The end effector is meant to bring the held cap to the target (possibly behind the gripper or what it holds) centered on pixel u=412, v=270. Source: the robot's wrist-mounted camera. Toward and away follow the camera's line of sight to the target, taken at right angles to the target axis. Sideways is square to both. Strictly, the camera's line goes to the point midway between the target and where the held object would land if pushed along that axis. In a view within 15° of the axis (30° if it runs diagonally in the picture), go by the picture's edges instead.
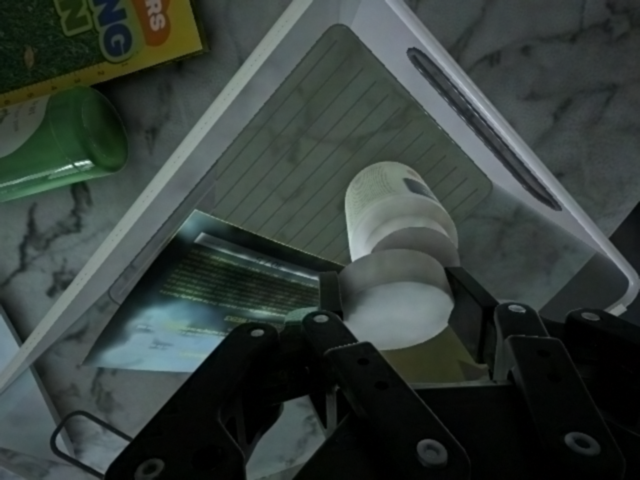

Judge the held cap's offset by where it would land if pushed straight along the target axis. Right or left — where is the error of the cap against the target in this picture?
Left
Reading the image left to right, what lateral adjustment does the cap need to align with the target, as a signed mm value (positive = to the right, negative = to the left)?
+12 mm
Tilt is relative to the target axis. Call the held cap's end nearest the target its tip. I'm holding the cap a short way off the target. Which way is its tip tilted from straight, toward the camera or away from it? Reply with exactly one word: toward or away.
toward
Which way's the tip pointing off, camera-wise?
Toward the camera.
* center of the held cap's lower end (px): (388, 287)
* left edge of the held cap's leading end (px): (334, 300)
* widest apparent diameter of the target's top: 96 px
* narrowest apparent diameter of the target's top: 81 px
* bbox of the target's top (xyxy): [365, 227, 460, 309]
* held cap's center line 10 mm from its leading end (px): (392, 307)
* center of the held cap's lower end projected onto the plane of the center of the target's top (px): (385, 276)
